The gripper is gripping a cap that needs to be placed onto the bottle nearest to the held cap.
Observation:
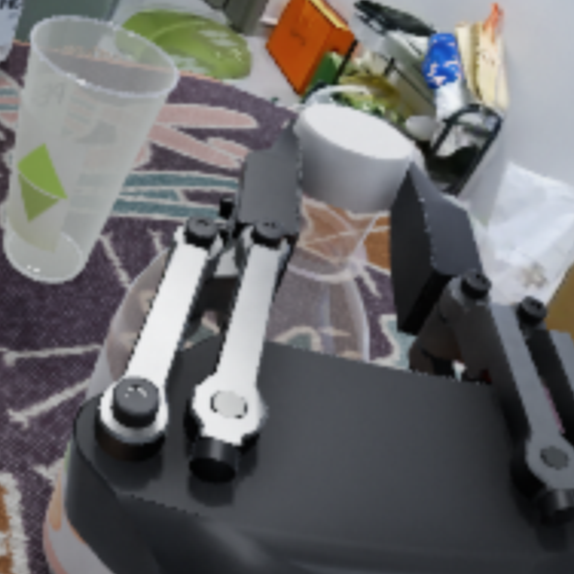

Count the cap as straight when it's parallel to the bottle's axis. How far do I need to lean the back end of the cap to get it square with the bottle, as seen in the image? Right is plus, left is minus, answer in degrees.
7°

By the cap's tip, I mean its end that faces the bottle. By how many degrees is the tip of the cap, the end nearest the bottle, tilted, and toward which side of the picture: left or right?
7° to the right

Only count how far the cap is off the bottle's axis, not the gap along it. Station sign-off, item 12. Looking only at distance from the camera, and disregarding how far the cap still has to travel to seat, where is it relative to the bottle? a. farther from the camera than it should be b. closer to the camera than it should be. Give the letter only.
a
